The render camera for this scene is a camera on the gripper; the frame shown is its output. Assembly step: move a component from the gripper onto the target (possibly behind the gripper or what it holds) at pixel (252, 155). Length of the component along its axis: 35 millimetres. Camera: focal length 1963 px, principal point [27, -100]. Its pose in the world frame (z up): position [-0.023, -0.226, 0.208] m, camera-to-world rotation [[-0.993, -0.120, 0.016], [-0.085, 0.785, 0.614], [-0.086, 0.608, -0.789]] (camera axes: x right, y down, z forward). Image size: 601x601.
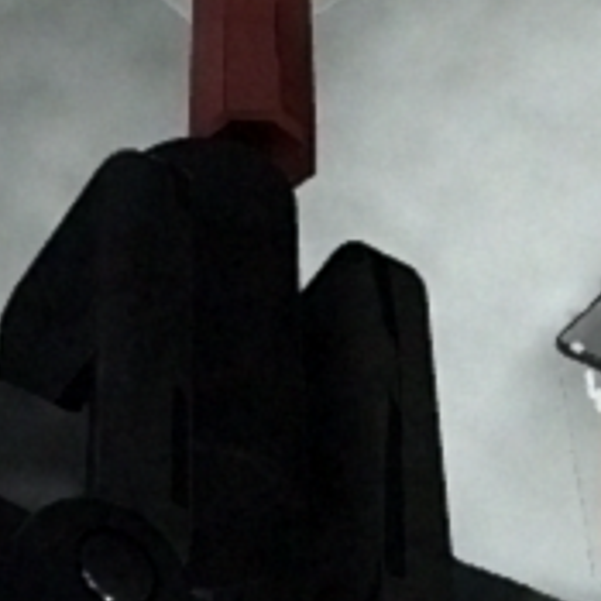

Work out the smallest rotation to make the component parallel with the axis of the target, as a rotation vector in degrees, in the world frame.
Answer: [-4, 0, 0]
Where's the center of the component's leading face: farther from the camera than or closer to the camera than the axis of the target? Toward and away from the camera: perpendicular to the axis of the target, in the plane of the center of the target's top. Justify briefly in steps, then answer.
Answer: Leading end at [202, 206], target at [252, 155]
Gap along the axis ≈ 9.7 mm
Pushed straight on, it lands at [204, 130]
Its miss has a component of 24.5 px closer to the camera
Scale that way ≈ 7.69 px/mm
Offset = 24.5 / 7.69 = 3.2 mm
=> Closer
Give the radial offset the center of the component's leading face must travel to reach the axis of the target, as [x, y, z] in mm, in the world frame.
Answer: [-4.9, 2.5, 0.0]
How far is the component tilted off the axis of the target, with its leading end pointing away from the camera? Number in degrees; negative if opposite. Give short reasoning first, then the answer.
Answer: If it were straight, the component would be seen about 46° from end-on
It's seen about 42° from end-on
Its rear end leans 46 - 42 = 4° closer to the camera, so its leading end points farther from the camera
=> 4
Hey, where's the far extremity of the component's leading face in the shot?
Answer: [202, 275]
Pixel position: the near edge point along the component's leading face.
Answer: [202, 133]
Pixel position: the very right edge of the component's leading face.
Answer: [297, 208]
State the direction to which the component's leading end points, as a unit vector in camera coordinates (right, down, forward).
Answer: [0.09, -0.55, 0.83]
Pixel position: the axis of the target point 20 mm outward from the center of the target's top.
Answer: [253, 321]
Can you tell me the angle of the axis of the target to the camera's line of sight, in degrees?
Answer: 45°
